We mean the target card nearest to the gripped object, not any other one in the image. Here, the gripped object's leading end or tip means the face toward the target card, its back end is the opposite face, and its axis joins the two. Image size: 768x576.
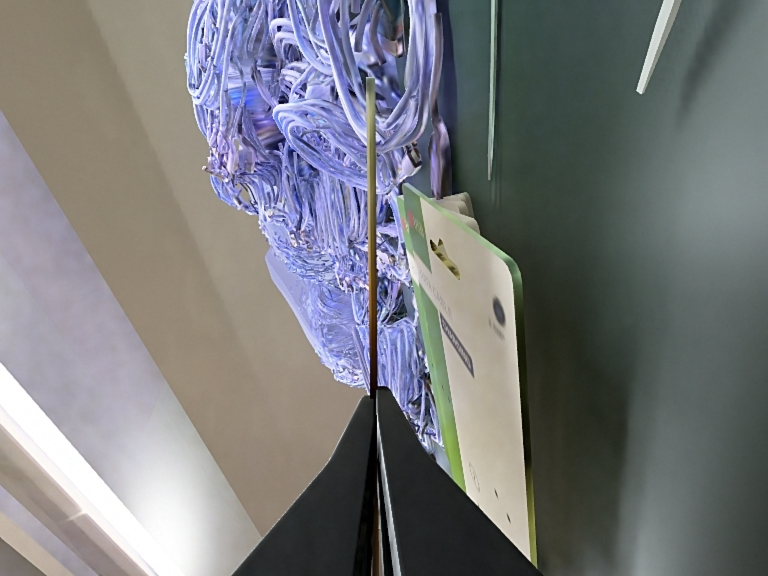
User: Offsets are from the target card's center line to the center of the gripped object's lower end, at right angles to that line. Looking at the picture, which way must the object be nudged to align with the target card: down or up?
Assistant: Down
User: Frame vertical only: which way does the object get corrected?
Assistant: Toward the bottom
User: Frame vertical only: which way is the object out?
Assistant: Toward the top
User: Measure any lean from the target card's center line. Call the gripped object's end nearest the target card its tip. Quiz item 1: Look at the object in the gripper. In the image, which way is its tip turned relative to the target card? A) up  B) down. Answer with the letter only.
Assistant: B
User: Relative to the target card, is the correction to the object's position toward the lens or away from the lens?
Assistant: Away from the lens
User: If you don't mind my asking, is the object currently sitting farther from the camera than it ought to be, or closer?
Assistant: closer
